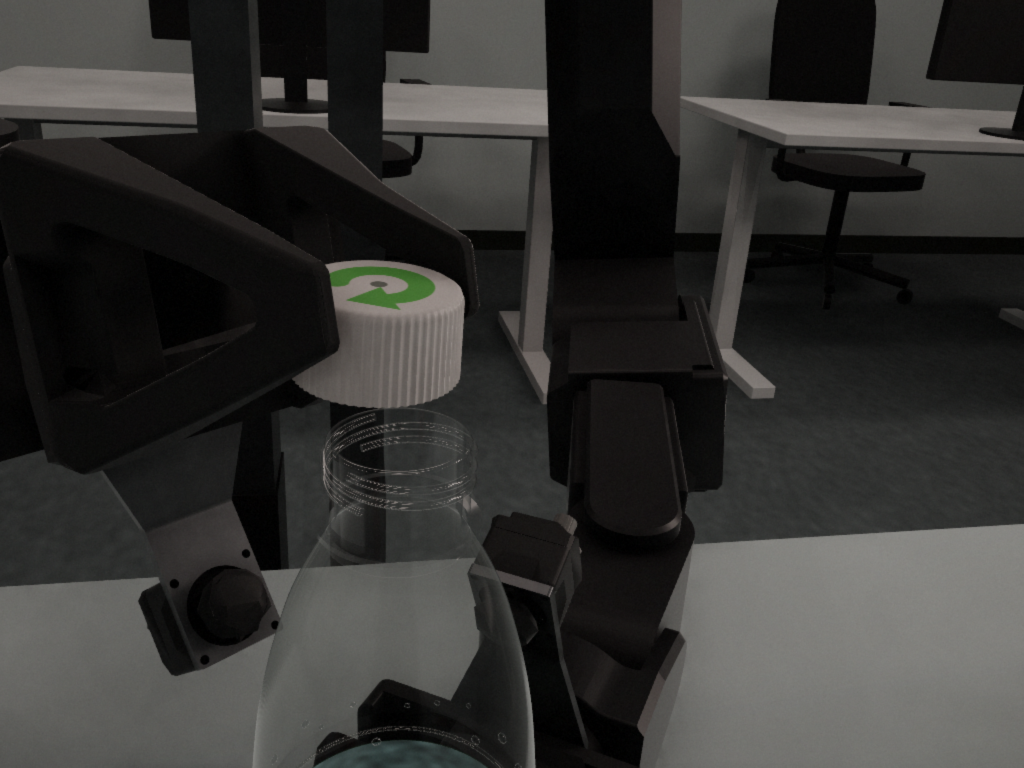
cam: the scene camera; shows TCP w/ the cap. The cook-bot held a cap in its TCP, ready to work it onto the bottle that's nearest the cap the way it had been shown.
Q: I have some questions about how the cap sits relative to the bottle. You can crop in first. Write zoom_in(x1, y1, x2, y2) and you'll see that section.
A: zoom_in(210, 190, 530, 510)
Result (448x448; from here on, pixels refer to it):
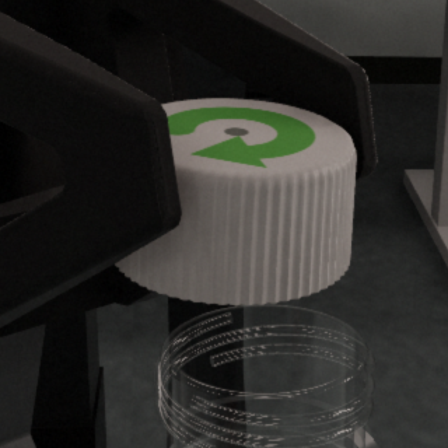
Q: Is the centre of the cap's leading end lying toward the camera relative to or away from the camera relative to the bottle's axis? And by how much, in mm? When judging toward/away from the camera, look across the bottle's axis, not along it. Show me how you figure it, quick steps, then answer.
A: Leading end at (232, 252), bottle at (265, 346)
Gap along the axis ≈ 10.2 mm
Pushed straight on, it lands at (232, 320)
Its miss has a component of 25.8 px away from the camera
Scale that way ≈ 3.35 px/mm
Offset = 25.8 / 3.35 = 7.7 mm
Answer: away, 7.7 mm
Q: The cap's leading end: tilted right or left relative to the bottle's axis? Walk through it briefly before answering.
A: Leading end at (232, 252)
10 mm back along its center line: (234, 182)
If it were straight, that would be at (232, 182)
The difference has a component of 2.1 px right
At about 7.74 px/mm, that's 2.1 / 7.74 = 0.3 mm
Its top leans asin(0.3 / 10) = 2° that way, so its leading end points left
Answer: left
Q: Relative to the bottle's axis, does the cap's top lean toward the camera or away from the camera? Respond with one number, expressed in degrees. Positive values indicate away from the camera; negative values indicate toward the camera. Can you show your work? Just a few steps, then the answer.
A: If it were straight, the cap would be seen about 67° from end-on
It's seen about 66° from end-on
Its top leans 67 - 66 = 1° toward the camera, so its leading end points away from the camera
Answer: -1
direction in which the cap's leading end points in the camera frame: [-0.09, 0.90, 0.42]
